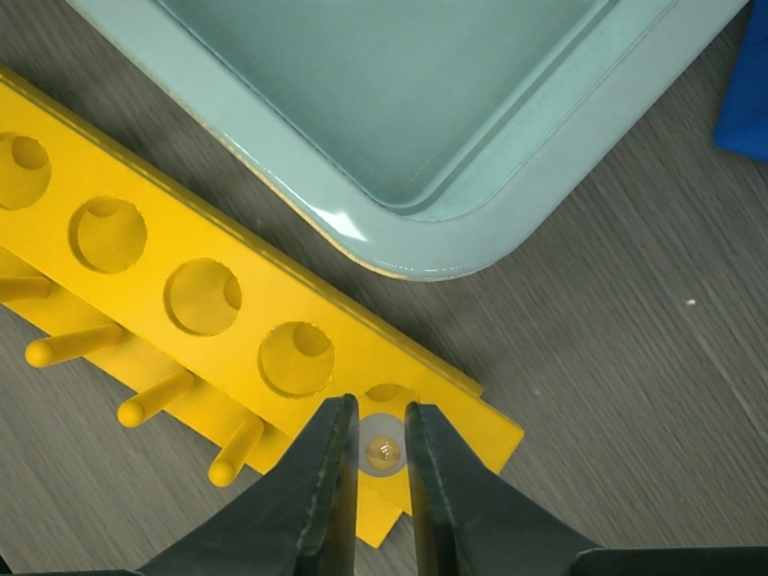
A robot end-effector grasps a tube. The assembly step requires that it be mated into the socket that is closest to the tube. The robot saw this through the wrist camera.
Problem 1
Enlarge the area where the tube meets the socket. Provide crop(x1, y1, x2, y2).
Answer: crop(290, 356, 510, 576)
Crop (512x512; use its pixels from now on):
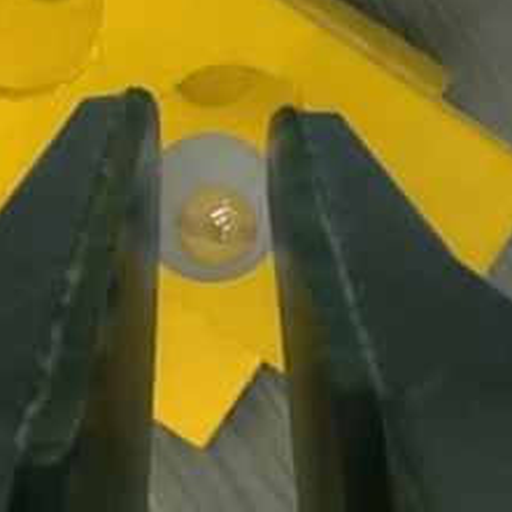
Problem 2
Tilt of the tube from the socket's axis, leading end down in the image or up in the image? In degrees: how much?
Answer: Down, 15°
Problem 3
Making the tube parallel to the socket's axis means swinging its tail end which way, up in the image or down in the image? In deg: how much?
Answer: Down, 15°
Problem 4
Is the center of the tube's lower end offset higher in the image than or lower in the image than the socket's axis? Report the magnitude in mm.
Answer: Lower, 8.6 mm
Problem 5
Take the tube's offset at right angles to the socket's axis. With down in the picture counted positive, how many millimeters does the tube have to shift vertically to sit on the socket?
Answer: -8.6 mm
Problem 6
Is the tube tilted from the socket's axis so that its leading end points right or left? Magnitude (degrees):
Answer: Right, 2°
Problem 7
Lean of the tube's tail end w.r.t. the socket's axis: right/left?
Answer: Left
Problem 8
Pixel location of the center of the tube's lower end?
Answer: [217, 227]
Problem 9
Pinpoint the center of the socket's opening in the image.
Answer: [232, 153]
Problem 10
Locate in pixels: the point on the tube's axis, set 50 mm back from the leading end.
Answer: [213, 215]
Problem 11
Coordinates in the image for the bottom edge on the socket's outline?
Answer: [232, 241]
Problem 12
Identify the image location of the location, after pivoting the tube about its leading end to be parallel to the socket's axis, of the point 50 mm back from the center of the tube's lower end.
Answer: [236, 353]
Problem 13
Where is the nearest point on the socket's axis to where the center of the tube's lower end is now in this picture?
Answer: [233, 156]
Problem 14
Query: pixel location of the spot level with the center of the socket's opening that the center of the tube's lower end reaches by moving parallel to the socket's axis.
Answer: [216, 223]
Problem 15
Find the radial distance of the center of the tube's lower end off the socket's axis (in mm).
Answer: 8.8 mm
